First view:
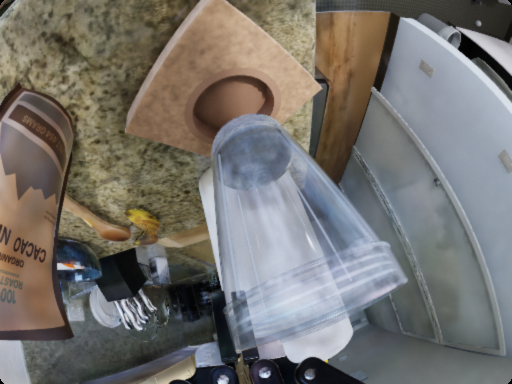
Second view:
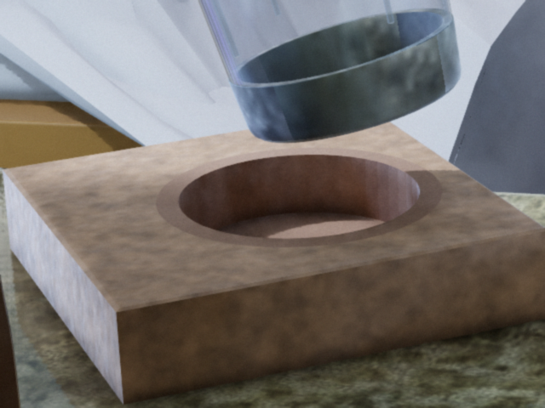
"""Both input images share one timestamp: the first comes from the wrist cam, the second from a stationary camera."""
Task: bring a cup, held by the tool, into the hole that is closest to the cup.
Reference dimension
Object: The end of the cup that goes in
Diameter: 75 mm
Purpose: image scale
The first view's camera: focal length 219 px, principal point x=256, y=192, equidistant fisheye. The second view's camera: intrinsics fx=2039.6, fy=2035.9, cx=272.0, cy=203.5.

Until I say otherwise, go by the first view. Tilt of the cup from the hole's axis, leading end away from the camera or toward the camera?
away
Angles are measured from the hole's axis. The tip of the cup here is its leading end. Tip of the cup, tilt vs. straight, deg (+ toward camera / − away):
-14°
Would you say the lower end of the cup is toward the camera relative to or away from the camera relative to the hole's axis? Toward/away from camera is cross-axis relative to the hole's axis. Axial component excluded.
away
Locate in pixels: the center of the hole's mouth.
x=234, y=111
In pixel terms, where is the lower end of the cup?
x=249, y=146
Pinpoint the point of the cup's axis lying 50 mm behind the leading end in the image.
x=265, y=182
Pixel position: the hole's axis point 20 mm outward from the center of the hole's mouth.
x=240, y=125
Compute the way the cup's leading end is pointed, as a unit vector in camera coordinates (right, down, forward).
[-0.27, -0.71, 0.65]
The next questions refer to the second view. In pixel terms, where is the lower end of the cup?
x=356, y=106
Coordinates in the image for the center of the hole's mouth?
x=298, y=194
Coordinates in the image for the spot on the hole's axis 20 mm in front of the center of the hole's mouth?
x=296, y=137
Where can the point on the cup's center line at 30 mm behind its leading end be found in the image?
x=332, y=19
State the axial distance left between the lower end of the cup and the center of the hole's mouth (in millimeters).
30.6 mm
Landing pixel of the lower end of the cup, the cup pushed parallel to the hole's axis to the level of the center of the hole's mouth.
x=359, y=195
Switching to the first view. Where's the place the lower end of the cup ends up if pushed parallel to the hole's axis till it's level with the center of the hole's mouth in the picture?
x=240, y=124
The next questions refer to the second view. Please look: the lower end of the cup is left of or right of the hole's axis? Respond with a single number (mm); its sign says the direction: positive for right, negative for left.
20.1
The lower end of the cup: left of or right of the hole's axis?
right
